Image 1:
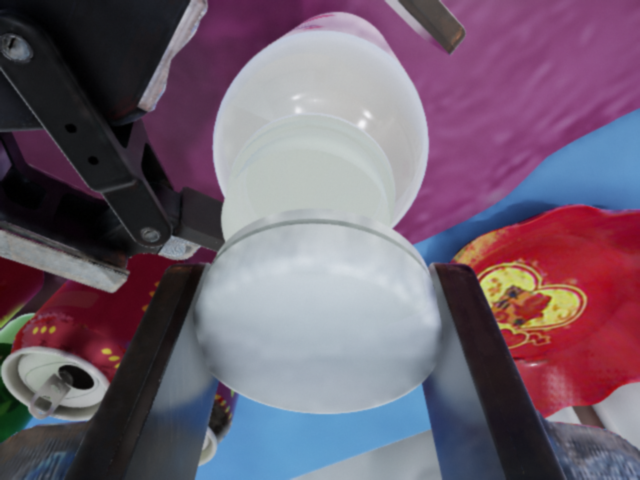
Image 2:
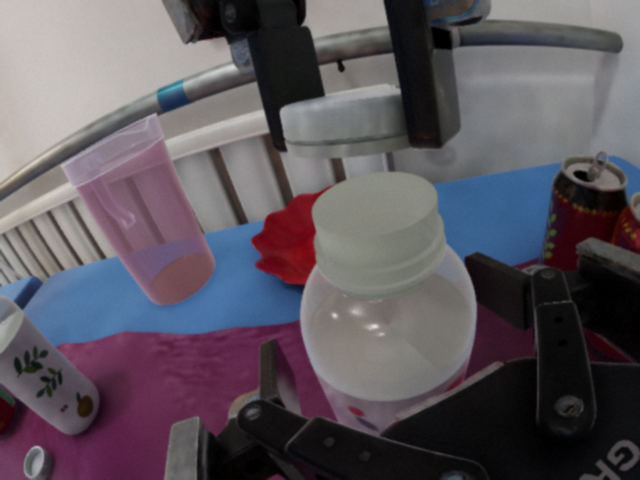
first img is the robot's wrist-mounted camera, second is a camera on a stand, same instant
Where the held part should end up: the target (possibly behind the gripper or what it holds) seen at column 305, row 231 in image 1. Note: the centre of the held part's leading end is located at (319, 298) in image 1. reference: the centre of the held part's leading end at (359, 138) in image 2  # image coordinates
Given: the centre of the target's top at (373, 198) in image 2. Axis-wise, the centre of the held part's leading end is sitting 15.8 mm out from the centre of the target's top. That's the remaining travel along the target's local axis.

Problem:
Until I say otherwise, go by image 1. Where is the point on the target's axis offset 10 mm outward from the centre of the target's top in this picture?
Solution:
(301, 258)
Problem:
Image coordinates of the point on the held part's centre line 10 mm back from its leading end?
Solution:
(316, 345)
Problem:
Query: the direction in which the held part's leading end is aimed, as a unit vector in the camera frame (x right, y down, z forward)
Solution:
[0.05, -0.63, 0.78]
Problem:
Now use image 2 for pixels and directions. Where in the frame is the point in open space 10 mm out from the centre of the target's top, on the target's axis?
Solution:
(367, 165)
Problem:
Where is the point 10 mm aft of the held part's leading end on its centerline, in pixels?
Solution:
(354, 102)
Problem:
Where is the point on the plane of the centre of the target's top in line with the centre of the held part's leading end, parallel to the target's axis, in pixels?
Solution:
(369, 189)
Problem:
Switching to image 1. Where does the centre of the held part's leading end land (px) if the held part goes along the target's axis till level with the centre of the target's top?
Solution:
(323, 250)
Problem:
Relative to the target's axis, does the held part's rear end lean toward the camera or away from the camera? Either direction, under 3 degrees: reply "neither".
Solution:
Away
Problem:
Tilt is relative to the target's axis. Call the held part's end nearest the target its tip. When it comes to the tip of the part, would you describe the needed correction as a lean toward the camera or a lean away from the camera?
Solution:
Away
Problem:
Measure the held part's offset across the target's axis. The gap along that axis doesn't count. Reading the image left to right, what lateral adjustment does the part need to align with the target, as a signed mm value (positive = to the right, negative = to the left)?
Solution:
-4.2 mm
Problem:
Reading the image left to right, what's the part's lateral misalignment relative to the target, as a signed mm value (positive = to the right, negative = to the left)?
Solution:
+4.2 mm
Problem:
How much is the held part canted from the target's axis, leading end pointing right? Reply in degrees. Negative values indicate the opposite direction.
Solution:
-0.9
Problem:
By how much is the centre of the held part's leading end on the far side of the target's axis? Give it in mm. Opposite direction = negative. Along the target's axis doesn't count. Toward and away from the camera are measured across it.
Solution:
4.2
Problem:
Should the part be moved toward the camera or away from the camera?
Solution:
toward the camera
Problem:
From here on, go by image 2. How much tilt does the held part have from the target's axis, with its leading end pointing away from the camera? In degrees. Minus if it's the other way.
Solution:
-6.3
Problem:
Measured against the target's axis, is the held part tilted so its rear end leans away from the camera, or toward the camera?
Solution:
Away
